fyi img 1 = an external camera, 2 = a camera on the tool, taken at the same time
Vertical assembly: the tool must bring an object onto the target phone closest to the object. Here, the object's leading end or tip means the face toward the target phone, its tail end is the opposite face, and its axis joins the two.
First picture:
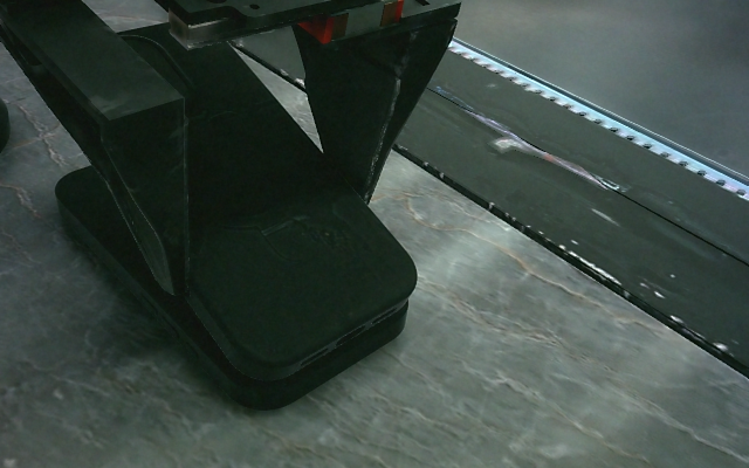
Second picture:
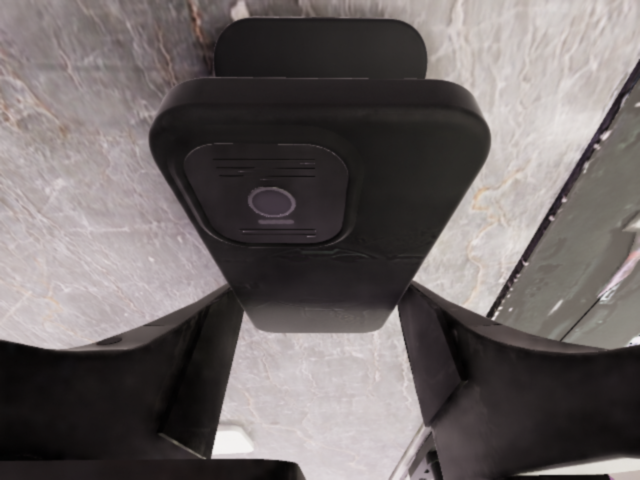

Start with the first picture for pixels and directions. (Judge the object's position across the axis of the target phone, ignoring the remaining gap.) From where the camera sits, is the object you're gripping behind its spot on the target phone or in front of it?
In front

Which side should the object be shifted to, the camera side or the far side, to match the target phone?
The far side, 3 mm.

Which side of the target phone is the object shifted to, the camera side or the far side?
The camera side, 3 mm.

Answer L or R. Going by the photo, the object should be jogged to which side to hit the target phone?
L

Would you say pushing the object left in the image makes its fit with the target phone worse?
No

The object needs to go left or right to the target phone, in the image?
Left

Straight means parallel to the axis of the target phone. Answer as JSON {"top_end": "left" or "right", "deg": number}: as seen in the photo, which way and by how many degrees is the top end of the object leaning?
{"top_end": "right", "deg": 10}

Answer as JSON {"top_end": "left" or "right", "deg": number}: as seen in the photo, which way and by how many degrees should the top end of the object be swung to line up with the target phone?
{"top_end": "left", "deg": 10}

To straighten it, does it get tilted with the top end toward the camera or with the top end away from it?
Top away

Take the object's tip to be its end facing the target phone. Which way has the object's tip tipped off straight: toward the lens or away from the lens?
Away from the lens, by 16°.
